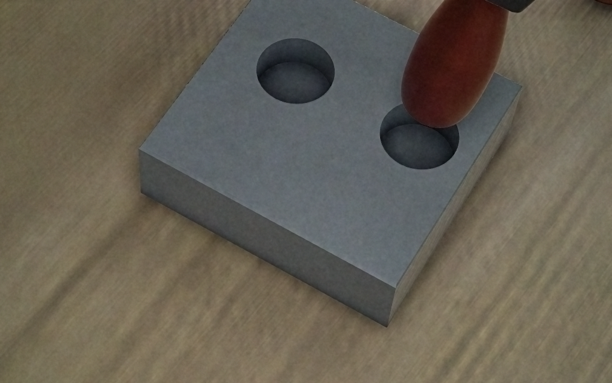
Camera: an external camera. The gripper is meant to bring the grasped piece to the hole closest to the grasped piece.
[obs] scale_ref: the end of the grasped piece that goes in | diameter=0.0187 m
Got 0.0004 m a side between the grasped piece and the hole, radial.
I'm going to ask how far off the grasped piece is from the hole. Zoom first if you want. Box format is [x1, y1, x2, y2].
[260, 0, 530, 270]
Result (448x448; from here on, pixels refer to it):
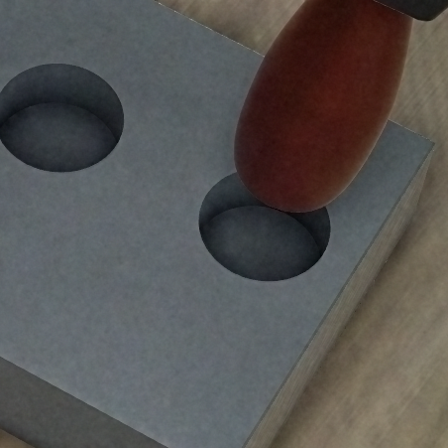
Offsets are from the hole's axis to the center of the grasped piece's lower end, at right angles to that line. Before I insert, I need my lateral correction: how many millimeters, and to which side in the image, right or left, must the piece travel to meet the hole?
1.6 mm, left
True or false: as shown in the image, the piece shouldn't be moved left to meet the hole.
False
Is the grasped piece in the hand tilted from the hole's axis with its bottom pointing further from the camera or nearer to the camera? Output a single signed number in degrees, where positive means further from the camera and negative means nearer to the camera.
1
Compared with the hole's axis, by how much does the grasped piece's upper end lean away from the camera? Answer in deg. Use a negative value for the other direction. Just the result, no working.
-1
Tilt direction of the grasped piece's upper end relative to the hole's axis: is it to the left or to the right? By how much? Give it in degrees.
Right, 7°
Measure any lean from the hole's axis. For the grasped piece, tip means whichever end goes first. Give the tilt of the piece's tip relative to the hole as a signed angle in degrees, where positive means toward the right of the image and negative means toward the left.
-7°
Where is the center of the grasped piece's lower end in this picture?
(289, 163)
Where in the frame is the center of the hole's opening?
(264, 224)
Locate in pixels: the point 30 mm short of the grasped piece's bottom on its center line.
(345, 49)
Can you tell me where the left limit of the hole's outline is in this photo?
(199, 209)
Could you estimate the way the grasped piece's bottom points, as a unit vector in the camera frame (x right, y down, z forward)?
[-0.18, 0.46, 0.87]
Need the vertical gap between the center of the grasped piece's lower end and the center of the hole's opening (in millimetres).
17.5 mm
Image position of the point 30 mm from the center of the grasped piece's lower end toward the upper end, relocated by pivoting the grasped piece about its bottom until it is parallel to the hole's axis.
(317, 40)
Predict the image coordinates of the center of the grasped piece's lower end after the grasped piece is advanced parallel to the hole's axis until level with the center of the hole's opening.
(274, 228)
